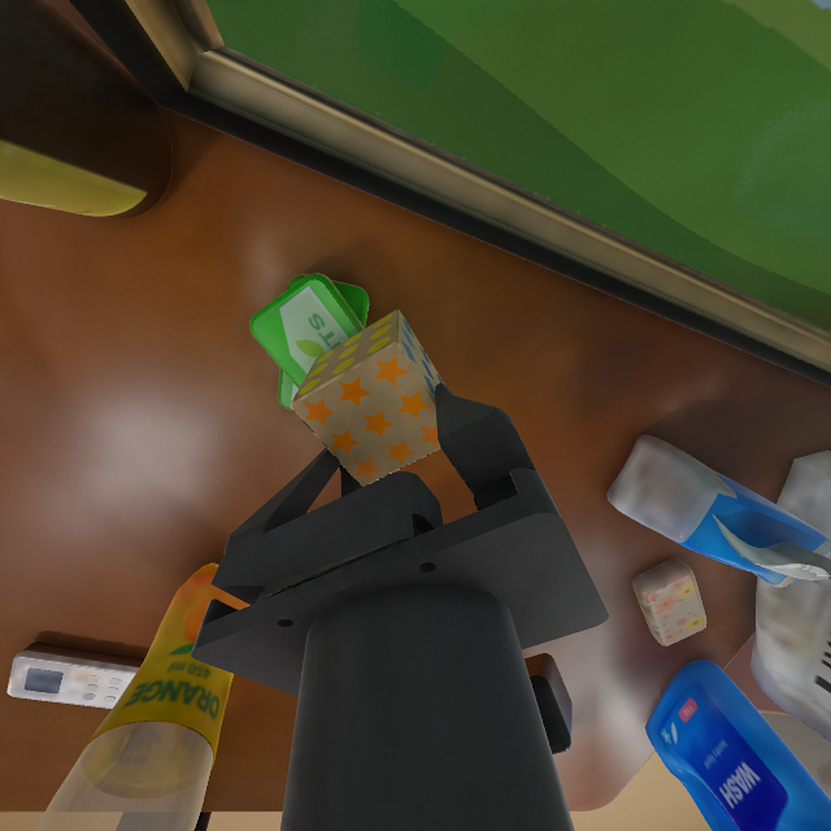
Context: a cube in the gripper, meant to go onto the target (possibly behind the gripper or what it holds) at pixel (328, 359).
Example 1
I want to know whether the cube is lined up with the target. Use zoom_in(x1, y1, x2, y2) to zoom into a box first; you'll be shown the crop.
zoom_in(150, 190, 510, 550)
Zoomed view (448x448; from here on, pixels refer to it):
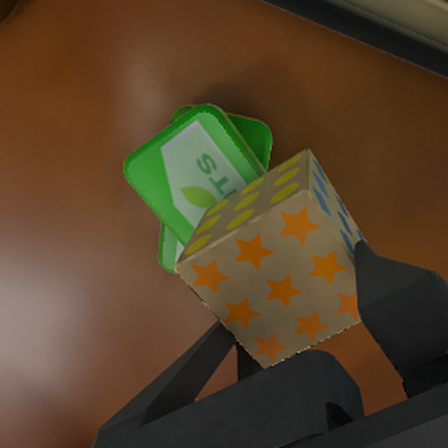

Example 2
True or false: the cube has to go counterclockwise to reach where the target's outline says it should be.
True.

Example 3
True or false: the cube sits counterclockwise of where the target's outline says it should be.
False.

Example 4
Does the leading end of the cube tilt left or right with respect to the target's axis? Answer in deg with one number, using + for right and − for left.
+6

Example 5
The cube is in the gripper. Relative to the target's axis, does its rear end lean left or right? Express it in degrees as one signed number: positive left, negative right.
+6

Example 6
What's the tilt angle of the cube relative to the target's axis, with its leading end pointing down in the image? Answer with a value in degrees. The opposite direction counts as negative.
-8

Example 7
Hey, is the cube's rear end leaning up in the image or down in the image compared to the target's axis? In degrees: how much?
down, 8°

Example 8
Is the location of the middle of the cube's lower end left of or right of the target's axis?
right

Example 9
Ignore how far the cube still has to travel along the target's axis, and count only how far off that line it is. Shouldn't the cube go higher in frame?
Yes

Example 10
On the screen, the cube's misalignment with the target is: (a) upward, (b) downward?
(b) downward
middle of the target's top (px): [221, 210]
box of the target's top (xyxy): [114, 97, 316, 304]
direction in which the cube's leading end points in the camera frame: [-0.03, -0.50, 0.87]

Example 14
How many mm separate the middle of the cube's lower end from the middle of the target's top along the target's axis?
Can't tell exactly when looking along the axis: probably 4 to 26 mm. A look from the side would settle it.
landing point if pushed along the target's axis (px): [288, 222]
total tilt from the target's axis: 10°
